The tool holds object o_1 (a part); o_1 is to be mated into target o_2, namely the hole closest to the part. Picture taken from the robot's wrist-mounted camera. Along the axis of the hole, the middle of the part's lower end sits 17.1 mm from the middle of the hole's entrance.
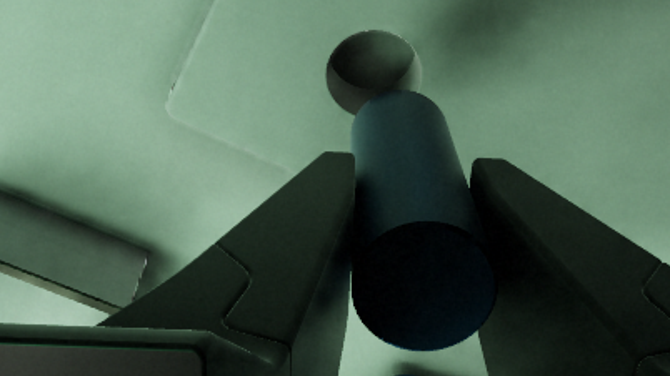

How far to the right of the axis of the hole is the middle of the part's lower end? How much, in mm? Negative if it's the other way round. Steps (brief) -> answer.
Leading end at x=399, y=135, hole at x=373, y=75
Gap along the axis ≈ 17.1 mm
Pushed straight in, it lands at x=393, y=93
Its miss has a component of 17.4 px right
Scale that way ≈ 5.61 px/mm
Offset = 17.4 / 5.61 = 3.1 mm
Answer: 3.1
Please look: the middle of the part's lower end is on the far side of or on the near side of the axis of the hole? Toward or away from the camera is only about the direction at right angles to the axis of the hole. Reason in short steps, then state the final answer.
Leading end at x=399, y=135, hole at x=373, y=75
Gap along the axis ≈ 17.1 mm
Pushed straight in, it lands at x=393, y=93
Its miss has a component of 20.4 px to the far side
Scale that way ≈ 5.16 px/mm
Offset = 20.4 / 5.16 = 4.0 mm
Answer: far side
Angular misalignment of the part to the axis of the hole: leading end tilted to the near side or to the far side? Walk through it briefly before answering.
Leading end at x=399, y=135
30 mm back along its center line: x=412, y=214
If it were straight, that would be at x=413, y=237
The difference has a component of 22.0 px to the near side
At about 6.66 px/mm, that's 22.0 / 6.66 = 3.3 mm
Its back end leans asin(3.3 / 30) = 6° that way, so its leading end points to the far side
Answer: far side
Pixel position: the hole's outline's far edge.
x=379, y=118
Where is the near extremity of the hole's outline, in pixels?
x=368, y=30
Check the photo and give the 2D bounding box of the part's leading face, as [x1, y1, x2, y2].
[350, 88, 448, 180]
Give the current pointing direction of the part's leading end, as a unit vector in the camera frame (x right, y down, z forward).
[-0.01, -0.31, 0.95]
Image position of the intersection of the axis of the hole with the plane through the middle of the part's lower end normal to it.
x=377, y=115
